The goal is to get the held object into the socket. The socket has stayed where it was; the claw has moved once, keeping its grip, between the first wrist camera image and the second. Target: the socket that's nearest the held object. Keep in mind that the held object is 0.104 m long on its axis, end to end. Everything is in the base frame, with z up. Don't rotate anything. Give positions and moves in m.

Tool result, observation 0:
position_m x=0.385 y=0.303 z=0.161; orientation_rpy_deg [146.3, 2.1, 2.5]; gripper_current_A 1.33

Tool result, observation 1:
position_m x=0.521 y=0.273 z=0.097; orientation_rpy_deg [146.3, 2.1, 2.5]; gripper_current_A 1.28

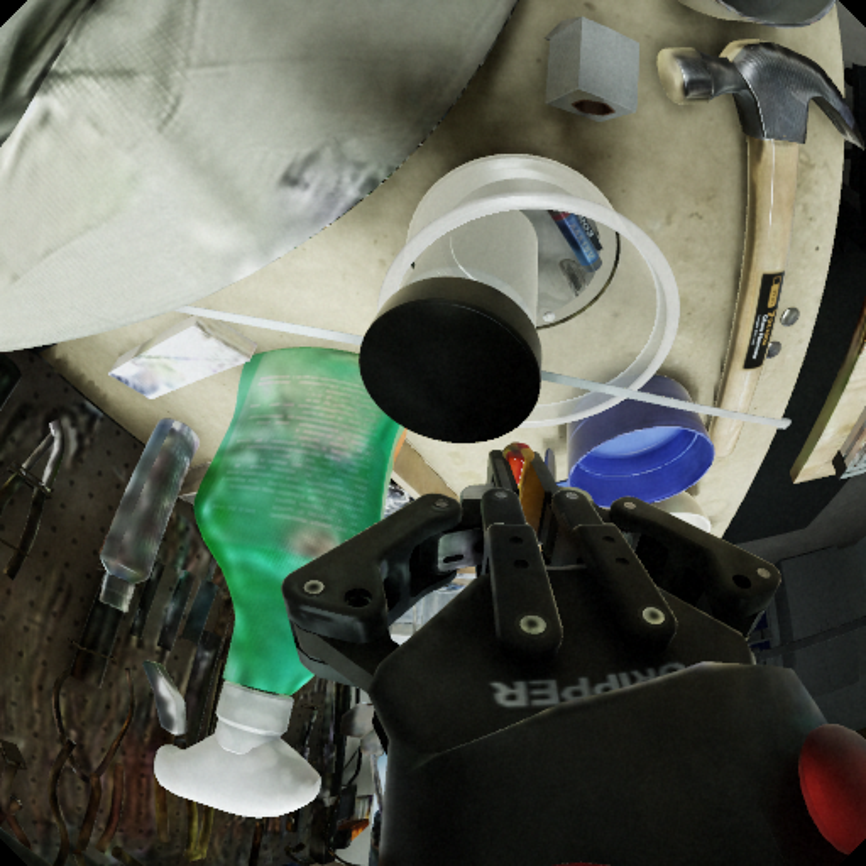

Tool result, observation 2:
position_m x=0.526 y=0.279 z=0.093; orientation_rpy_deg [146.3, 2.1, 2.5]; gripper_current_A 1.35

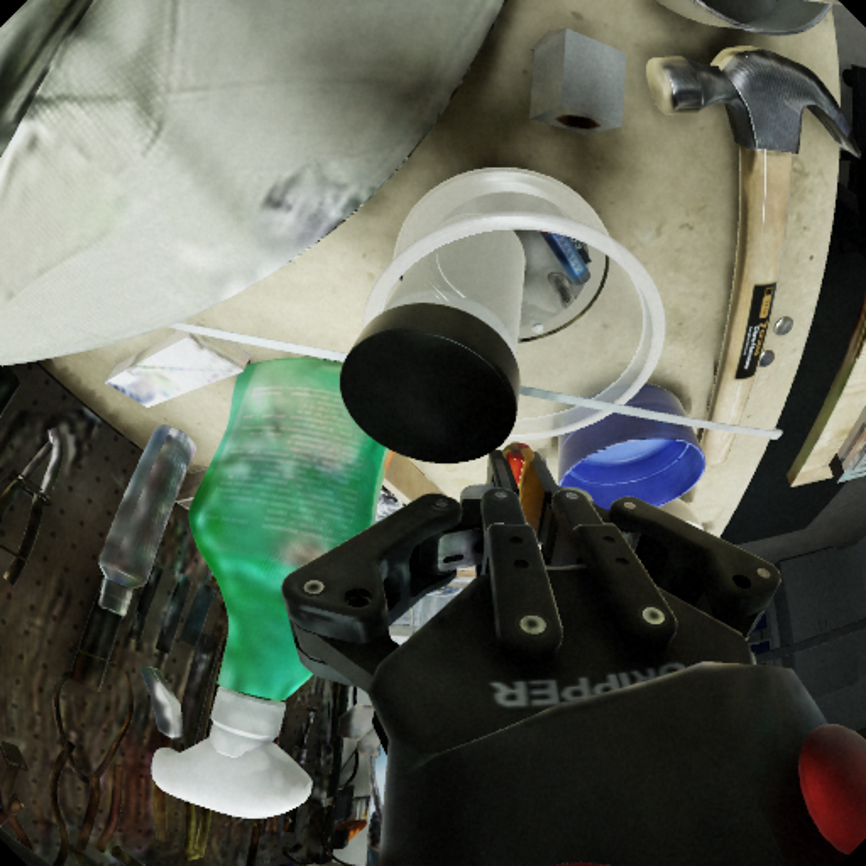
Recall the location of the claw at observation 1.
x=0.521 y=0.273 z=0.097
